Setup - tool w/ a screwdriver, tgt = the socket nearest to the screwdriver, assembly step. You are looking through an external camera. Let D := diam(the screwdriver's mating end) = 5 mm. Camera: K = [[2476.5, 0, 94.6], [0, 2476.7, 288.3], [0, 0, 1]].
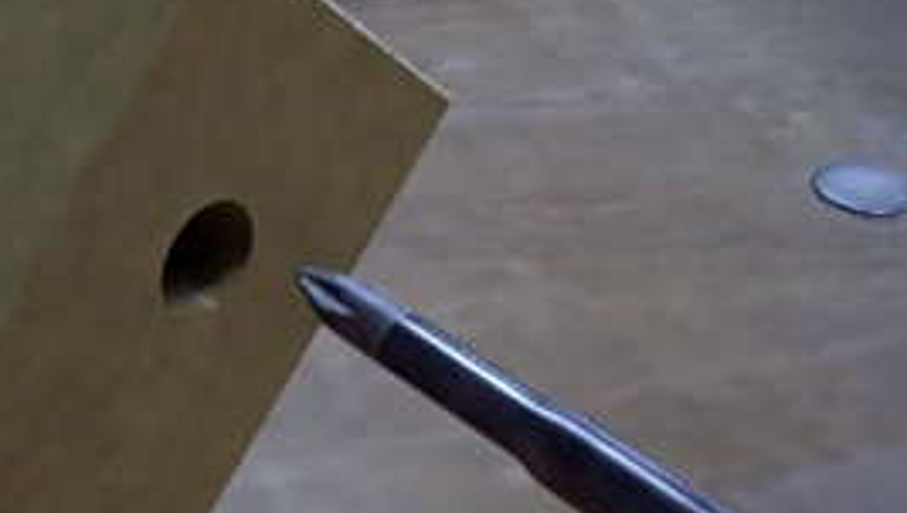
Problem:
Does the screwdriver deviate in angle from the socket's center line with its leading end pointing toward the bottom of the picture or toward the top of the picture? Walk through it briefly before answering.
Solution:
Leading end at [301, 275]
30 mm back along its center line: [585, 465]
If it were straight, that would be at [591, 440]
The difference has a component of 24.2 px toward the bottom of the picture
At about 13.44 px/mm, that's 24.2 / 13.44 = 1.8 mm
Its rear end leans asin(1.8 / 30) = 3° that way, so its leading end points toward the top of the picture
Answer: Up
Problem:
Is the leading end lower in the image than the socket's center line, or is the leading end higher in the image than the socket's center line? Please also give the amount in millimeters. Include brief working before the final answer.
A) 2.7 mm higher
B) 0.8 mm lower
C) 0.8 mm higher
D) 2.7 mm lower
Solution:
Leading end at [301, 275], socket at [207, 258]
Gap along the axis ≈ 8.8 mm
Pushed straight in, it lands at [227, 232]
Its miss has a component of 32.5 px toward the top of the picture
Scale that way ≈ 11.92 px/mm
Offset = 32.5 / 11.92 = 2.7 mm
Answer: A
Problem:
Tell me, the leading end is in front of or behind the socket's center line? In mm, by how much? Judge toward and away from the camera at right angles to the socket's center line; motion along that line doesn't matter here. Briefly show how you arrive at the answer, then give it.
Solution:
Leading end at [301, 275], socket at [207, 258]
Gap along the axis ≈ 8.8 mm
Pushed straight in, it lands at [227, 232]
Its miss has a component of 3.5 px away from the viewer
Scale that way ≈ 7.11 px/mm
Offset = 3.5 / 7.11 = 0.5 mm
Answer: Behind, 0.5 mm
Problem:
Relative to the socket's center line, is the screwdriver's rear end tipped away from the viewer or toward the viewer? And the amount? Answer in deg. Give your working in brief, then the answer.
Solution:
If it were straight, the screwdriver would be seen about 55° from end-on
It's seen about 58° from end-on
Its rear end leans 58 - 55 = 3° away from the viewer, so its leading end points toward the viewer
Answer: Away, 3 deg
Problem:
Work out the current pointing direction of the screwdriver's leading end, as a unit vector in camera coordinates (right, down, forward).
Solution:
[-0.66, -0.48, 0.59]
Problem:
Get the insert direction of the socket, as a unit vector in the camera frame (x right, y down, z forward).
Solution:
[-0.66, -0.41, 0.62]
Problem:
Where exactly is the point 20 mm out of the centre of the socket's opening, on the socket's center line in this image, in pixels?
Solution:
[383, 361]
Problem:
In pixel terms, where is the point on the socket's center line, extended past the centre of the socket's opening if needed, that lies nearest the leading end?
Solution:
[282, 302]
